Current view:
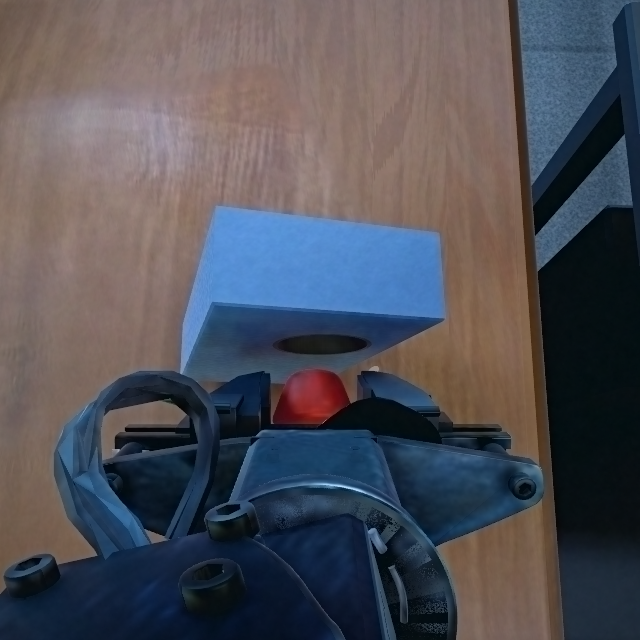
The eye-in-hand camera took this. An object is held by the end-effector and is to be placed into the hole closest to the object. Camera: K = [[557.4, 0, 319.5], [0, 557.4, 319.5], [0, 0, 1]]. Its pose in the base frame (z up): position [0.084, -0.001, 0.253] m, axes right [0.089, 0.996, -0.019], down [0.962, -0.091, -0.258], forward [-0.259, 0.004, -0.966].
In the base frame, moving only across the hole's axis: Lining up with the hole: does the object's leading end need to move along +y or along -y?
+y
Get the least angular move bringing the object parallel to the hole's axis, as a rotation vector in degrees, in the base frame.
[0, 5, 0]
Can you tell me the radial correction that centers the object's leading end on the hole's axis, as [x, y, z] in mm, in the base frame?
[0.2, 2.8, 7.7]
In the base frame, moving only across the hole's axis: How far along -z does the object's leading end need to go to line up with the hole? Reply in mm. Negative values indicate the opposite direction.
-7.7
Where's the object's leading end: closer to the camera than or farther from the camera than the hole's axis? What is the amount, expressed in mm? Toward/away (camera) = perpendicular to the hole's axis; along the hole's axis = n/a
Farther, 7.7 mm
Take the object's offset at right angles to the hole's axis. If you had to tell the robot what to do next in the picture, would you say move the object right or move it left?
I'd say move it right.
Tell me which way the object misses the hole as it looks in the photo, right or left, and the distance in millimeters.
Left, 2.6 millimeters
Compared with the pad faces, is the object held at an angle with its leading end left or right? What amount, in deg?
0 degrees
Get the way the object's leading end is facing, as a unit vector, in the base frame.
[-0.99, 0.08, -0.09]
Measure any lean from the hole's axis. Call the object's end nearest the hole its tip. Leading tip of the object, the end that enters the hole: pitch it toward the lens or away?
Toward the lens
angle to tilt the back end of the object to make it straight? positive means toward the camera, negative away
-5°
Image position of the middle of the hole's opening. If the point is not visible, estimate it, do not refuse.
[322, 345]
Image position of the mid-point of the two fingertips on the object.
[314, 403]
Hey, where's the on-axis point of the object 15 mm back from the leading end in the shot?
[314, 418]
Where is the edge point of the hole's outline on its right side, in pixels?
[367, 344]
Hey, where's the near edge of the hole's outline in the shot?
[322, 334]
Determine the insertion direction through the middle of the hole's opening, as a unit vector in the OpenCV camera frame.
[-0.01, -0.97, 0.26]
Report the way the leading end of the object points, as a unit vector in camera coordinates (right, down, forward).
[-0.01, -0.94, 0.34]
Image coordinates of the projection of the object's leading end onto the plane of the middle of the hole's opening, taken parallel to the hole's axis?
[313, 350]
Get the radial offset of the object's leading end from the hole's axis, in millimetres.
8.2 mm
